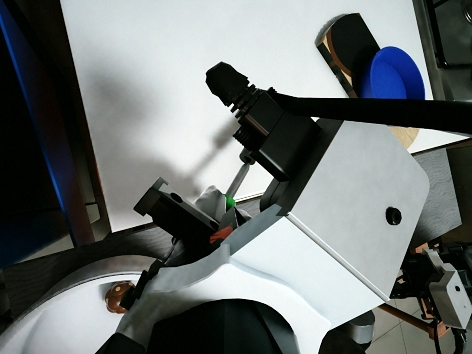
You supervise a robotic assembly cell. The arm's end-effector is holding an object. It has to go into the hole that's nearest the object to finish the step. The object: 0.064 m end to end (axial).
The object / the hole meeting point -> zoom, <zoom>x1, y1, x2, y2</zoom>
<zoom>200, 120, 300, 220</zoom>
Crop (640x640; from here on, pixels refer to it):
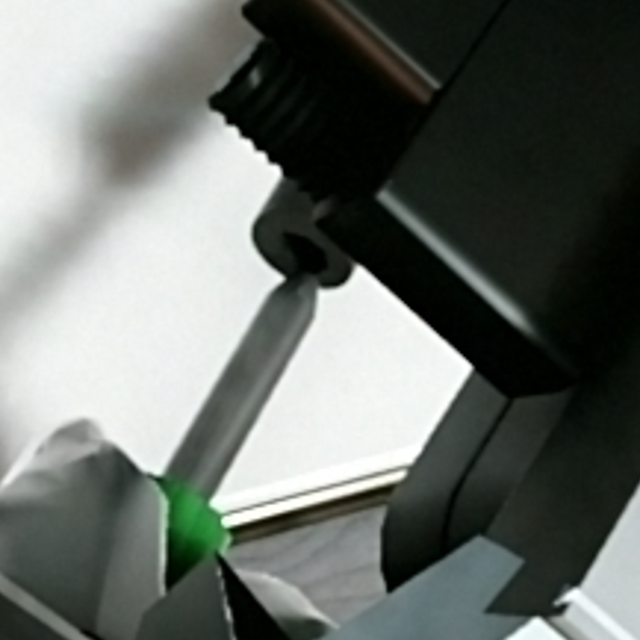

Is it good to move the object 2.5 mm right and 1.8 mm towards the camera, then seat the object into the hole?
No. That move goes the wrong way. Move the object 2.5 mm left and 1.8 mm towards the camera. Then slide it straight in.
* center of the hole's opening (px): (300, 253)
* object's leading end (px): (306, 278)
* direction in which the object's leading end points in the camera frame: [0.45, -0.77, 0.45]
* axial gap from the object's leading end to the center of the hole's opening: 1.8 mm
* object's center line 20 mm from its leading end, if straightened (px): (242, 391)
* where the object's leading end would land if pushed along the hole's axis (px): (312, 268)
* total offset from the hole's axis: 3.1 mm
